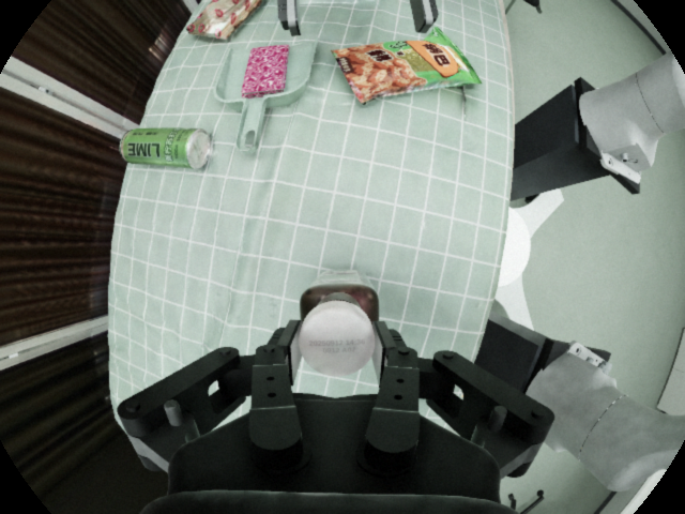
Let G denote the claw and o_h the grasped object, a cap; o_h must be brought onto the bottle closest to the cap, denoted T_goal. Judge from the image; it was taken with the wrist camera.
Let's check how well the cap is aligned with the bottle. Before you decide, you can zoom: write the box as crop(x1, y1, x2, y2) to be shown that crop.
crop(280, 280, 390, 390)
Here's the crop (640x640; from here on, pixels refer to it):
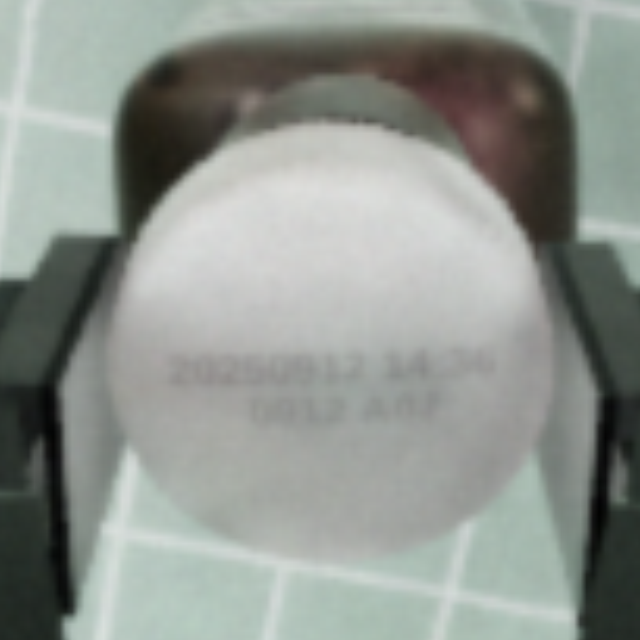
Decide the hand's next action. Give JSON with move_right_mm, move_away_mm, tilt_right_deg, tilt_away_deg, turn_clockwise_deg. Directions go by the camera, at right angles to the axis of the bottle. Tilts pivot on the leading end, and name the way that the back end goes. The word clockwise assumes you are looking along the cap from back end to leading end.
{"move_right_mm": -0.4, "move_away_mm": -0.3, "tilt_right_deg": -2, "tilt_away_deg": -4, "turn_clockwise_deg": 0}
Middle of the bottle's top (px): (335, 265)
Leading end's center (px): (332, 318)
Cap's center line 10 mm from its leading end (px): (331, 359)
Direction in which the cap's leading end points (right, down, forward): [-0.01, -0.11, 0.99]
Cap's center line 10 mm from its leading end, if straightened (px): (327, 351)
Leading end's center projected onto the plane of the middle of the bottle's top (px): (338, 268)
